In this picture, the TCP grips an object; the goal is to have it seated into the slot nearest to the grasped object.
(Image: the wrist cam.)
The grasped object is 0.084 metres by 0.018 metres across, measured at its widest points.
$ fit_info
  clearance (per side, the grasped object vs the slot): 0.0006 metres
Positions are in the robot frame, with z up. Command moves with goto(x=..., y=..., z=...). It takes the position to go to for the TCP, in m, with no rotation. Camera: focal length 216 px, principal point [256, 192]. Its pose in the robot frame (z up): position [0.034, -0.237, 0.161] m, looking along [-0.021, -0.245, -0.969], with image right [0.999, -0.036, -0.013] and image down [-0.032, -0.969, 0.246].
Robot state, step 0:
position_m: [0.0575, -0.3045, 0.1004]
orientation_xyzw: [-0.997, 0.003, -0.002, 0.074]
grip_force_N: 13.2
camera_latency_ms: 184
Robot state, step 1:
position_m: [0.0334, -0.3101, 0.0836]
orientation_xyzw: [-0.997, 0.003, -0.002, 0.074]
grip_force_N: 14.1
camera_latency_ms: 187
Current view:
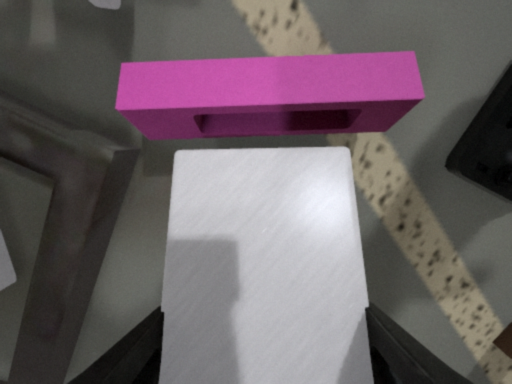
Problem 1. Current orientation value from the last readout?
[-0.997, 0.003, -0.002, 0.074]
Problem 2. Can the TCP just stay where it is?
goto(x=0.0334, y=-0.3101, z=0.0836)
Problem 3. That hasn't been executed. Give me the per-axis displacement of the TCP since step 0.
[-0.0241, -0.0056, -0.0168]
